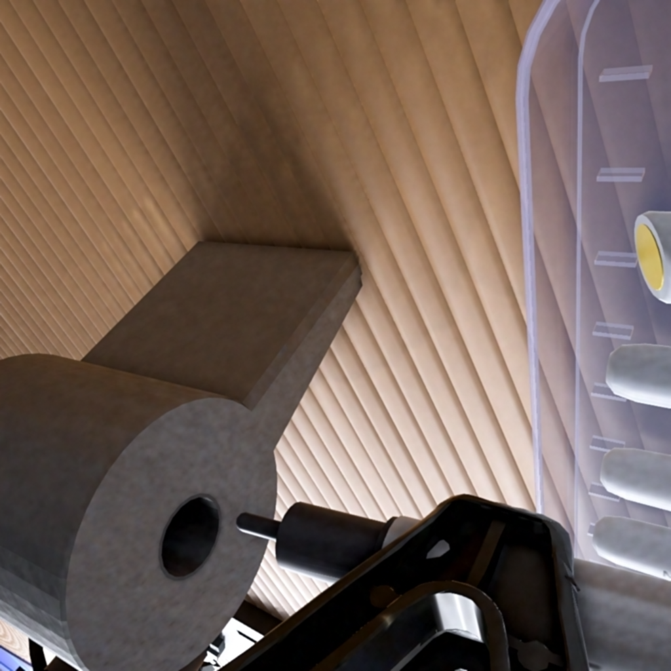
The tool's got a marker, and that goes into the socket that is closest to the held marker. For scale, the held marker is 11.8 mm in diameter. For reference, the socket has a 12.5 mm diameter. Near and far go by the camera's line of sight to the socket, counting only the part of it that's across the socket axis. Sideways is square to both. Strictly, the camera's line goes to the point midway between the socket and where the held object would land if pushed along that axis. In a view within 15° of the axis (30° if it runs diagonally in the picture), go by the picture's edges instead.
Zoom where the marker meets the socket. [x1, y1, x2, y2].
[50, 260, 410, 620]
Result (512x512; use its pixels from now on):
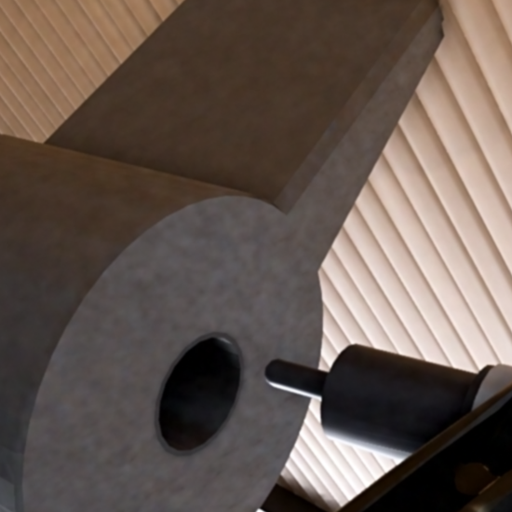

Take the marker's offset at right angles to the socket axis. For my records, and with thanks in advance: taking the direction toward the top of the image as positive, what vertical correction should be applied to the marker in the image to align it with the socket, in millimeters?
-5 mm

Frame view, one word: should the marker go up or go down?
down

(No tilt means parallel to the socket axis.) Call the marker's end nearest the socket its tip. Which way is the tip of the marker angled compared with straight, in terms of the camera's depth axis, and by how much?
Toward the camera, 2°

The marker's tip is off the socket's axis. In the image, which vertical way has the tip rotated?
Down

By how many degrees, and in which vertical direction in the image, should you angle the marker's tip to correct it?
4° up

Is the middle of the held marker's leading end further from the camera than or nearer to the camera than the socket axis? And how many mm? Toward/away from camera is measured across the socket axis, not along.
nearer, 4 mm
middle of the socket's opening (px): [201, 393]
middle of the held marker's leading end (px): [266, 369]
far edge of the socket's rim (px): [233, 404]
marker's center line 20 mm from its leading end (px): [443, 418]
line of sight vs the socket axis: 52°
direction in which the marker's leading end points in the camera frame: [-0.89, -0.09, 0.46]
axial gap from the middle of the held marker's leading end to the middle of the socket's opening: 10 mm
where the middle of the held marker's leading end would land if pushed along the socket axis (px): [195, 342]
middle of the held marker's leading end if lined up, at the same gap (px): [271, 422]
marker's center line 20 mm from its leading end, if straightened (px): [435, 432]
